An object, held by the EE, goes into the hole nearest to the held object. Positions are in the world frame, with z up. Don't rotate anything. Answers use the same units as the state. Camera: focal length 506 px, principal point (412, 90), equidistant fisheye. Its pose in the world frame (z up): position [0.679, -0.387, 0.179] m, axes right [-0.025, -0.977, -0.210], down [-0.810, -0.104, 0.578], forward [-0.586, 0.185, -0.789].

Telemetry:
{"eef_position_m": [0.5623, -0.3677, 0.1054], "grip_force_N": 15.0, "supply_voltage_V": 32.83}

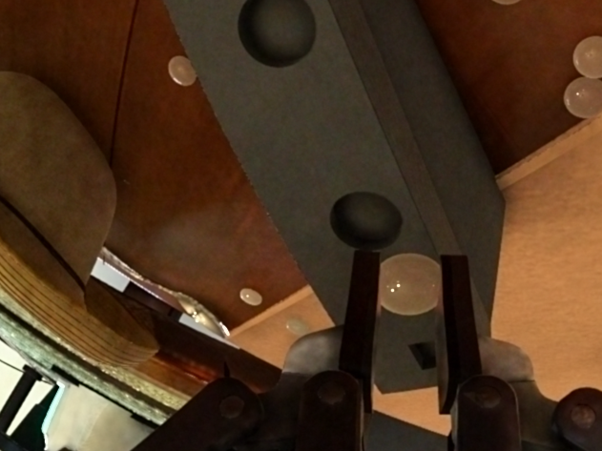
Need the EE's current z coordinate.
0.1054
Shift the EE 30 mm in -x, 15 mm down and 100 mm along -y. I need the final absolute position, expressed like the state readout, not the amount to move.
[0.5323, -0.4677, 0.0904]
